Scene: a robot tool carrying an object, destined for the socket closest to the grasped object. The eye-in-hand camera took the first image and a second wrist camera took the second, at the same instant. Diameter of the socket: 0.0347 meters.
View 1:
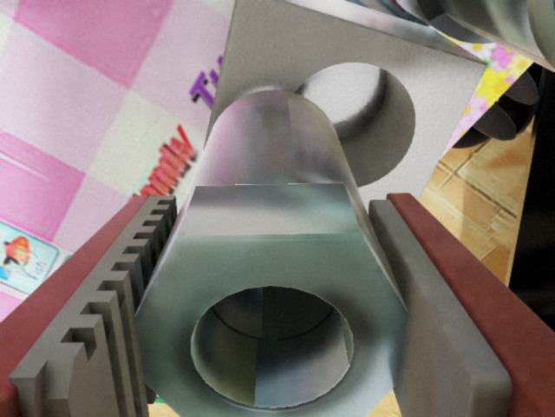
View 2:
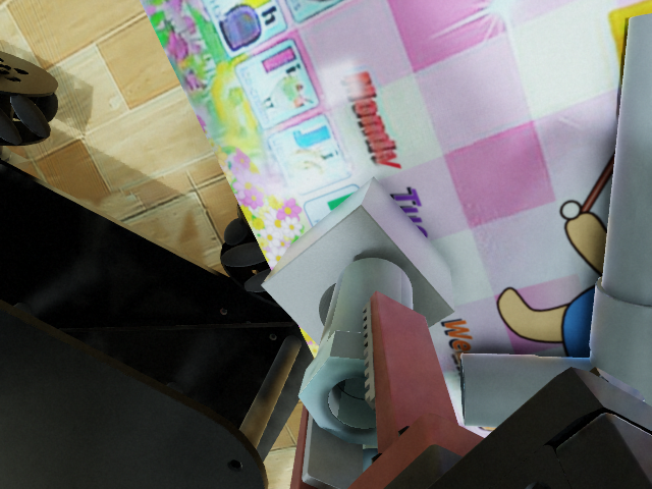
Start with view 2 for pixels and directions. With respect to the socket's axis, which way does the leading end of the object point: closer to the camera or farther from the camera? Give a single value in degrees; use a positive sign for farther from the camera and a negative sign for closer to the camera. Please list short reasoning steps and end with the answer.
If it were straight, the object would be seen about 28° from end-on
It's seen about 30° from end-on
Its tail end leans 30 - 28 = 2° farther from the camera, so its leading end points closer to the camera
So: -2
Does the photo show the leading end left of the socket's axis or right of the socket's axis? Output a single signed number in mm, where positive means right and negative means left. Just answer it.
4.9
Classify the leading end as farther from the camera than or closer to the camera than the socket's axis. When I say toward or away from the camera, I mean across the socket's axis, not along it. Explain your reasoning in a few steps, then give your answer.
View 2: leading end at (373, 292), socket at (356, 313)
View 1: leading end at (273, 156), socket at (348, 130)
Let g be the gap along the axis, d the offset away from view 2's camera, and s the offset to the right in view 2
s ≈ 4.9 mm
In view 2 it looks -10.3 mm out along the axis: 0.52 g + 0.85 d - 0.02 s = -10.3
In view 1 it looks -18.8 mm across the axis (right is positive): 1.0 d + 0.03 s = -18.8
Solving: g = 11.4 mm, d = -18.9 mm
So: closer
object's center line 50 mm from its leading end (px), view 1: (272, 279)
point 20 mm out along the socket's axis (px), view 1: (359, 163)
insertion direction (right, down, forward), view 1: [0.00, -0.52, 0.86]
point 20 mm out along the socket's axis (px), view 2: (349, 337)
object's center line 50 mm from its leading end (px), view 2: (364, 371)
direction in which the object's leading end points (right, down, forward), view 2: [0.15, -0.41, 0.90]
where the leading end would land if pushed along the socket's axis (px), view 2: (375, 280)
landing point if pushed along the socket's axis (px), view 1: (274, 138)
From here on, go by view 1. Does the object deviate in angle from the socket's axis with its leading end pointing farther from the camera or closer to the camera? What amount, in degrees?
farther, 4 degrees
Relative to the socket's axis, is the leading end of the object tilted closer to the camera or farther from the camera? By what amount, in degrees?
farther, 4 degrees
